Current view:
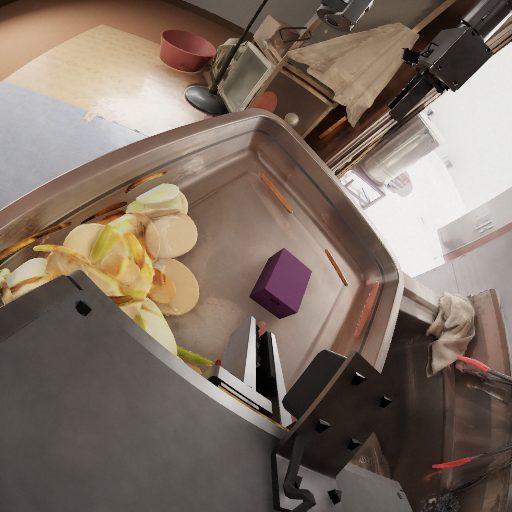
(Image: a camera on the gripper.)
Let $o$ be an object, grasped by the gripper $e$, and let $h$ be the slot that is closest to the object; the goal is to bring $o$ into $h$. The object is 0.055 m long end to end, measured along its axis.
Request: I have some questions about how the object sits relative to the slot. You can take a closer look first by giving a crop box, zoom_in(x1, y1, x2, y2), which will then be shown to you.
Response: zoom_in(210, 260, 310, 360)
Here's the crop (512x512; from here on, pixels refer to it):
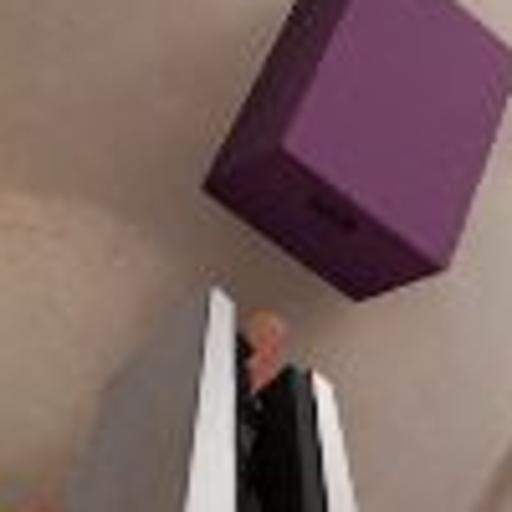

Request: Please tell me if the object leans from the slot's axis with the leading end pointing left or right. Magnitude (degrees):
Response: 3° right

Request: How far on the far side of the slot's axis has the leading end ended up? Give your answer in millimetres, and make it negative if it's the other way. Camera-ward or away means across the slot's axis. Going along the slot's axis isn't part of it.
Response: -5.0

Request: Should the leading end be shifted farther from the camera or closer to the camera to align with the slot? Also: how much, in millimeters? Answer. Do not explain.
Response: 5.0 mm farther
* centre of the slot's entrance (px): (331,213)
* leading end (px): (275,316)
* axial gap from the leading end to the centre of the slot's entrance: 21.8 mm
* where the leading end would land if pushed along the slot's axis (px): (329,193)
